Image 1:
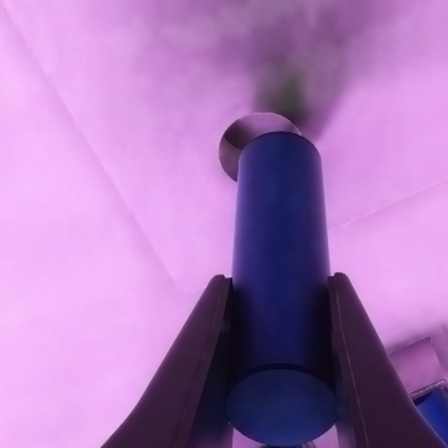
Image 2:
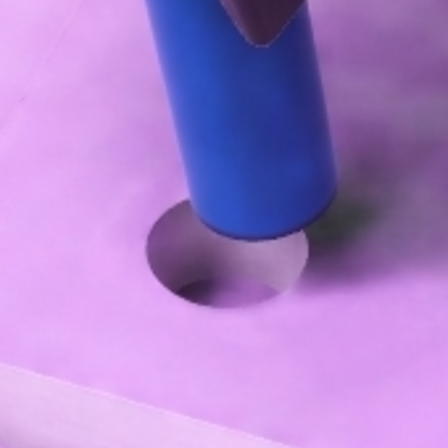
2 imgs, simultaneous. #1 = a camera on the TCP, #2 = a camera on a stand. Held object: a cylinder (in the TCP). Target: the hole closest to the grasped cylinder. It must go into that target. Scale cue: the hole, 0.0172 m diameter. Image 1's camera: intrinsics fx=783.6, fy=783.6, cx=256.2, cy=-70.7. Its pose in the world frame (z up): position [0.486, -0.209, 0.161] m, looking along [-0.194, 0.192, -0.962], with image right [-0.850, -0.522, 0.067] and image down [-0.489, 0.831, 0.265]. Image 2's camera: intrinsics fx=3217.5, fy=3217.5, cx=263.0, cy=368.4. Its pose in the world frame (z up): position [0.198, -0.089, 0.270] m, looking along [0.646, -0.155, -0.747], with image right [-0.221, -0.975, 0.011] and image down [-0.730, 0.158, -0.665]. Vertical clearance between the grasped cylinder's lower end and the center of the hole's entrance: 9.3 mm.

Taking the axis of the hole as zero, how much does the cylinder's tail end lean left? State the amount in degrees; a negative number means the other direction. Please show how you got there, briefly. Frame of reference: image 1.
Leading end at [280, 163]
30 mm back along its center line: [281, 290]
If it were straight, that would be at [299, 270]
The difference has a component of 20.6 px left
At about 6.44 px/mm, that's 20.6 / 6.44 = 3.2 mm
Its tail end leans asin(3.2 / 30) = 6° that way, so its leading end points right
=> 6
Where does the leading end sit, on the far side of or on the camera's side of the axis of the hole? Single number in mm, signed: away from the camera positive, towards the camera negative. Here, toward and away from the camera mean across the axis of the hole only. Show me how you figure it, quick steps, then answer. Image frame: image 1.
Image 1: leading end at [280, 163], hole at [261, 151]
Image 2: leading end at [264, 188], hole at [226, 248]
Let g be the gap along the axis, d the offset away from image 1's camera, and s the offset to the right in image 1
s ≈ 3.3 mm
In image 1 it looks 2.8 mm out along the axis: 0.52 g + 0.85 d - 0.02 s = 2.8
In image 2 it looks 6.3 mm out along the axis: 0.69 g - 0.57 d - 0.44 s = 6.3
Solving: g = 9.3 mm, d = -2.3 mm
=> -2.3
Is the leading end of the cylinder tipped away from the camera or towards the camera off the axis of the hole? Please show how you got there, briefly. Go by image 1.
If it were straight, the cylinder would be seen about 32° from end-on
It's seen about 39° from end-on
Its tail end leans 39 - 32 = 7° away from the camera, so its leading end points towards the camera
=> towards
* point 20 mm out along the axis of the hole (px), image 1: [269, 210]
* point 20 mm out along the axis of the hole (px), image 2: [227, 113]
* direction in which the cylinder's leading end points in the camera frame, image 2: [0.14, 0.64, 0.75]
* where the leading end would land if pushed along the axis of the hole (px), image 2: [263, 249]
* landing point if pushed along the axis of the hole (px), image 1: [275, 138]
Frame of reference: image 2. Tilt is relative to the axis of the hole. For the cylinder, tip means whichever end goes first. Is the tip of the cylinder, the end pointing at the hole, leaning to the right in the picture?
Yes
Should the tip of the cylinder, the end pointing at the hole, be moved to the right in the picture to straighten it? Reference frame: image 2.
No
